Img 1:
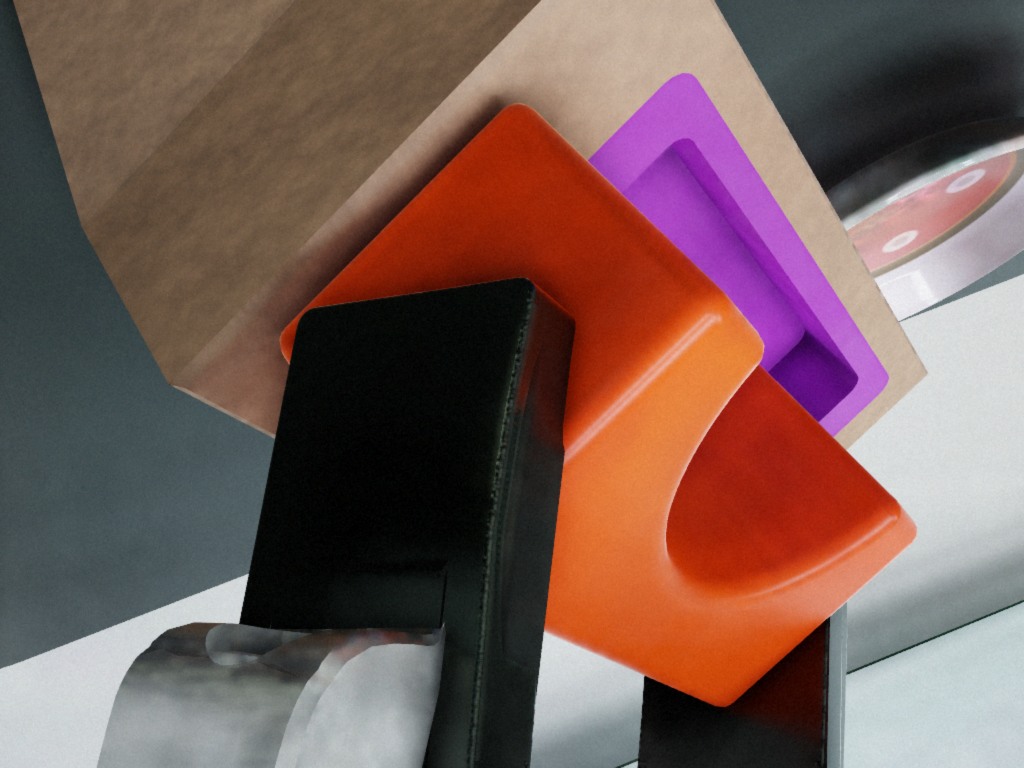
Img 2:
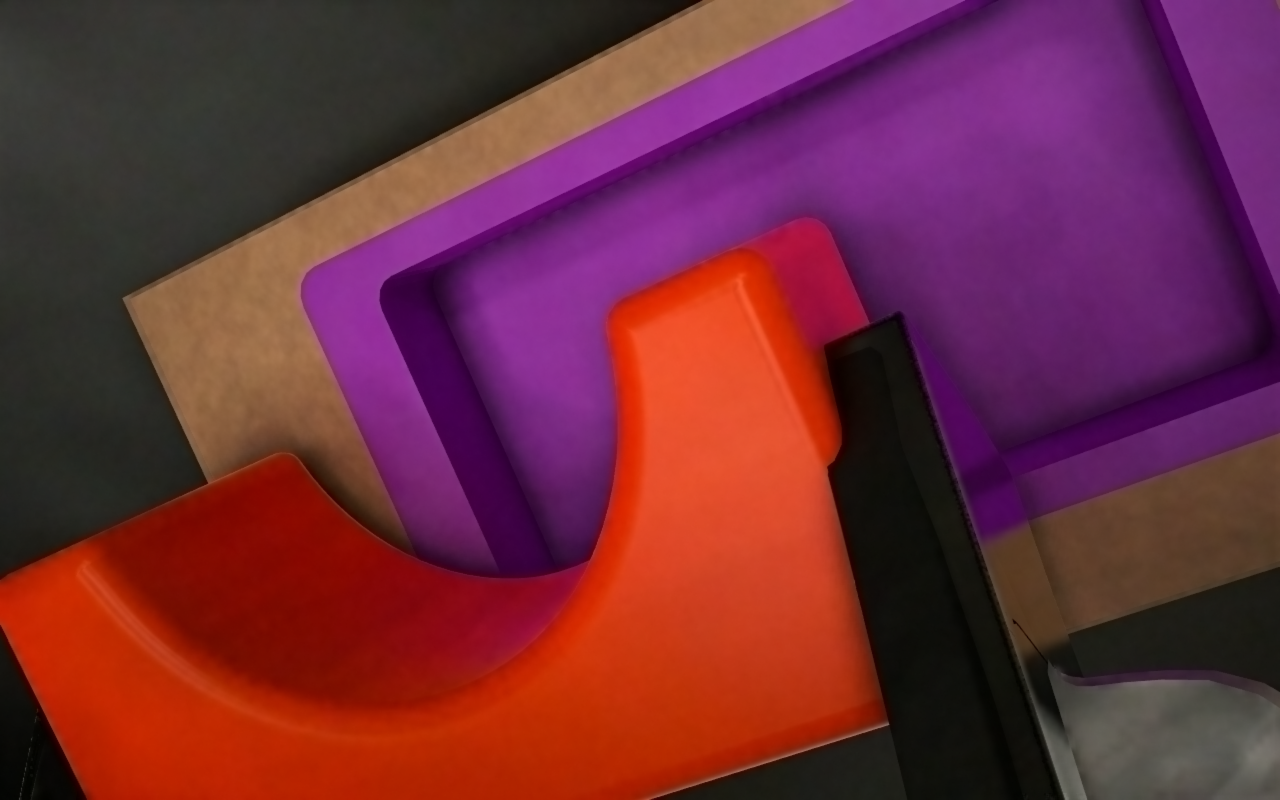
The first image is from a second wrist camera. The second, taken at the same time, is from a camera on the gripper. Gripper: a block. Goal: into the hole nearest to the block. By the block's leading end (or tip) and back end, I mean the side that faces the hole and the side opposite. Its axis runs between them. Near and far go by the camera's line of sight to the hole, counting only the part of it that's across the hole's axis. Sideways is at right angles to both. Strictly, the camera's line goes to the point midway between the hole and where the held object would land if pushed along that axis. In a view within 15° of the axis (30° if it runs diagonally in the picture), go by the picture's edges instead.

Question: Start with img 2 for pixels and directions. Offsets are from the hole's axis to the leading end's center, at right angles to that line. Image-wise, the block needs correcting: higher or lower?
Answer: Higher
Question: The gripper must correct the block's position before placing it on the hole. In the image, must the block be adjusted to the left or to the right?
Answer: To the right
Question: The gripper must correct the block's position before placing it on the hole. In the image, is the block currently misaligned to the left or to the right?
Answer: To the left
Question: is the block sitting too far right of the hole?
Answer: no
